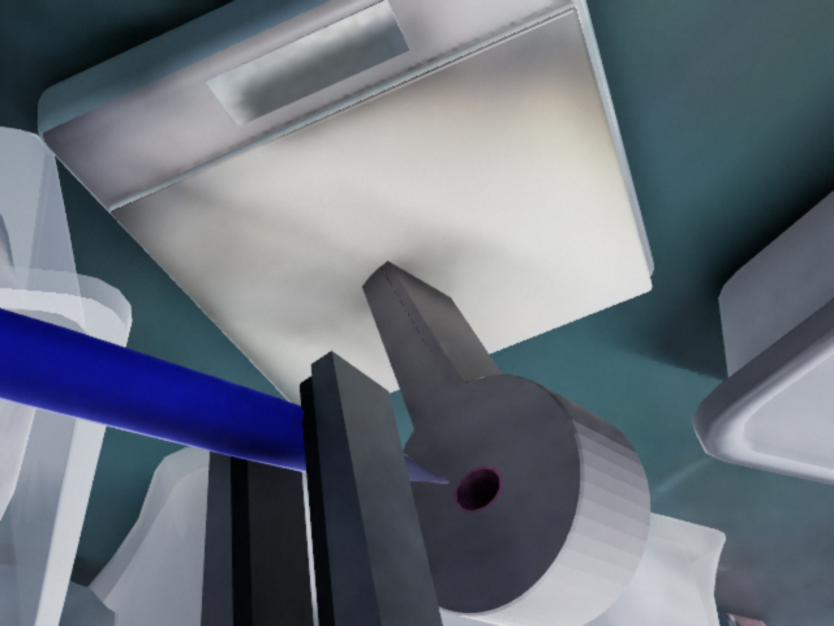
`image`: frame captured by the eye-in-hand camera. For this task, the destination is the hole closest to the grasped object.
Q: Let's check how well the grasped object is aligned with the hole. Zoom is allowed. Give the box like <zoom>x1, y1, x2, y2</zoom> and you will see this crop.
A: <zoom>360, 370, 560, 570</zoom>
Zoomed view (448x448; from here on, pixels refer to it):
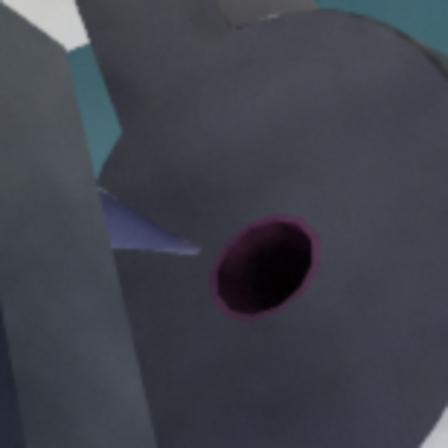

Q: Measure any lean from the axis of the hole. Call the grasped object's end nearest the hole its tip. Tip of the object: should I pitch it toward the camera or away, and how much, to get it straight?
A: Toward, 10°

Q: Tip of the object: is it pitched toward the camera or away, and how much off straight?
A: Away, 10°

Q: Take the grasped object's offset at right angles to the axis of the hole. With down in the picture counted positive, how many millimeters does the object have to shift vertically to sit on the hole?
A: -1 mm

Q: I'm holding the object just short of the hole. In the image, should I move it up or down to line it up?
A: up

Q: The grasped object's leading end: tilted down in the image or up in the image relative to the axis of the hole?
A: Up

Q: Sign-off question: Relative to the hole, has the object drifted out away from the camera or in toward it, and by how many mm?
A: In toward the camera, 3 mm

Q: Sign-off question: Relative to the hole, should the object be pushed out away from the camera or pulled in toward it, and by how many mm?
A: Out away from the camera, 3 mm

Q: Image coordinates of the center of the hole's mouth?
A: [263, 267]

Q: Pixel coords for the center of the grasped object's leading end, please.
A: [197, 251]

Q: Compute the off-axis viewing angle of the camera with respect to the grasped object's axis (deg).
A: 32°

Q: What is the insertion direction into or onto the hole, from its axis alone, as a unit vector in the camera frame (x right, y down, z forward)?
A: [0.65, 0.35, 0.67]

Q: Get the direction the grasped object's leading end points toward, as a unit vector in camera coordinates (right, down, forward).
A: [0.54, 0.28, 0.79]

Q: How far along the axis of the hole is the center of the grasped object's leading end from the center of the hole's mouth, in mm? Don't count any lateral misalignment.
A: 12 mm

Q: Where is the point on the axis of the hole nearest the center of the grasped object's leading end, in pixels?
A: [174, 232]

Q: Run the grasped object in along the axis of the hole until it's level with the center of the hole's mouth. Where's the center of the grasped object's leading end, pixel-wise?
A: [286, 285]
